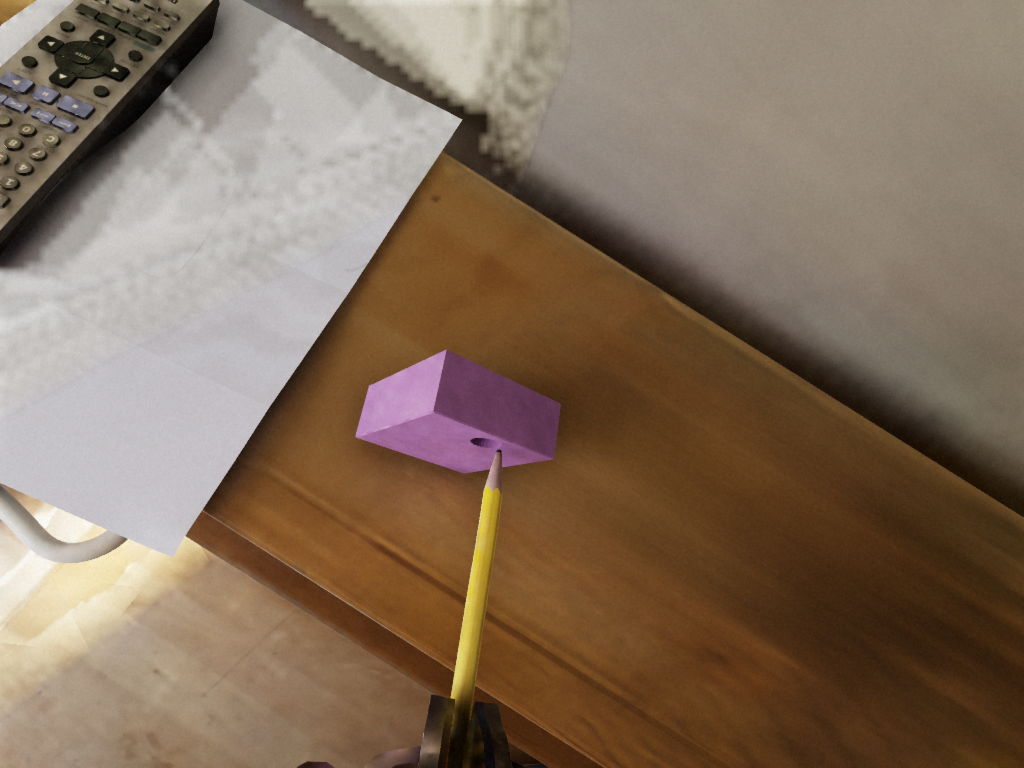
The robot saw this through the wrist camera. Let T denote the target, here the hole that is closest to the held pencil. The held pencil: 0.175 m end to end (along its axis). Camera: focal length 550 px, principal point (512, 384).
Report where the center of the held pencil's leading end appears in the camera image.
(499, 449)
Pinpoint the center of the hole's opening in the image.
(486, 443)
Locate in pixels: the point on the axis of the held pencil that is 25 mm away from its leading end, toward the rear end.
(489, 514)
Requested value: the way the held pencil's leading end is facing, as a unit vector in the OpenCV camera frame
[0.14, -0.88, 0.45]
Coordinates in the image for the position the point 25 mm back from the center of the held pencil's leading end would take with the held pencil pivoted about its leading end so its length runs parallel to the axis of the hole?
(488, 515)
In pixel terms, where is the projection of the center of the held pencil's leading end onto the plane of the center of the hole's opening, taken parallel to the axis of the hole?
(499, 445)
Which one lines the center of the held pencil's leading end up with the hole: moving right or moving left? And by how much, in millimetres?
5.3 mm left
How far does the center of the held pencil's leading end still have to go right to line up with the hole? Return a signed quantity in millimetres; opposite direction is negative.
-5.3
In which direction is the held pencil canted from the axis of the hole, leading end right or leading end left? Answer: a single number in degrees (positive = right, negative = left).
0
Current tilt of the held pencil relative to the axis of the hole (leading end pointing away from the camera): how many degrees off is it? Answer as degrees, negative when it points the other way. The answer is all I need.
4
